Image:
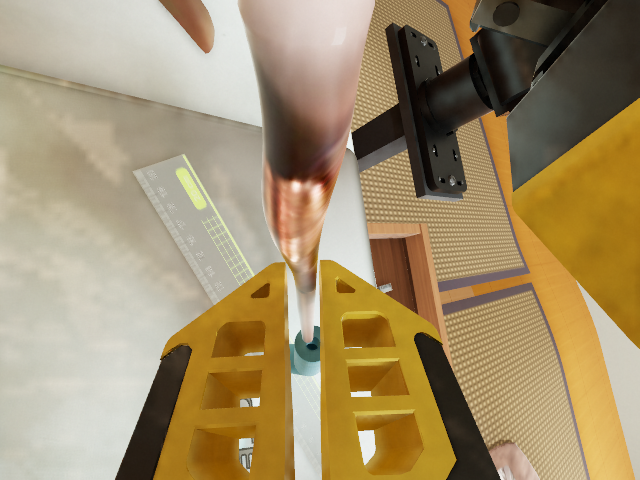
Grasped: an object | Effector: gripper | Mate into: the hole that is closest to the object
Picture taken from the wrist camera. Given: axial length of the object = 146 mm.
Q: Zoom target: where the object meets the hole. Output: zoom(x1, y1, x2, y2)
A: zoom(250, 280, 350, 380)
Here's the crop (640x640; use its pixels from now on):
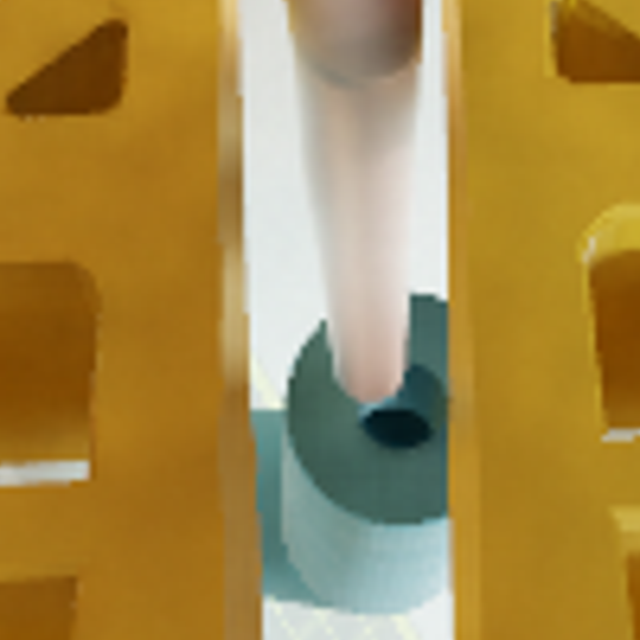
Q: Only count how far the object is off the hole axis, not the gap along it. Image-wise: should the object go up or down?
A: Down
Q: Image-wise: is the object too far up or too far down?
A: Too far up
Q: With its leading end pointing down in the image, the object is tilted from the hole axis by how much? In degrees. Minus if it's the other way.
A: 0
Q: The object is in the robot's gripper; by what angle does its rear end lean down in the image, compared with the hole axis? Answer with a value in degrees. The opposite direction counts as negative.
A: 0
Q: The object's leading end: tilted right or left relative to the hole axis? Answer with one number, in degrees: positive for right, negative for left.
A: 1
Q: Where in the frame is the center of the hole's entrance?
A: x=402, y=404
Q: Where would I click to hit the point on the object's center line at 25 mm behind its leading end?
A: x=380, y=273
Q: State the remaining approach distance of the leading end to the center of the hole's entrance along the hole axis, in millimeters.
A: Hard to tell from nearly end-on: probably 0 to 12 mm. A look from the side would help.
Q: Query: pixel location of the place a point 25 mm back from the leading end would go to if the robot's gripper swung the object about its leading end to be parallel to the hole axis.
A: x=384, y=271
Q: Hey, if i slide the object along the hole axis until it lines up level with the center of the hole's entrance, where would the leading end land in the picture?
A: x=368, y=379
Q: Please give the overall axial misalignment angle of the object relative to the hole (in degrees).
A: 1
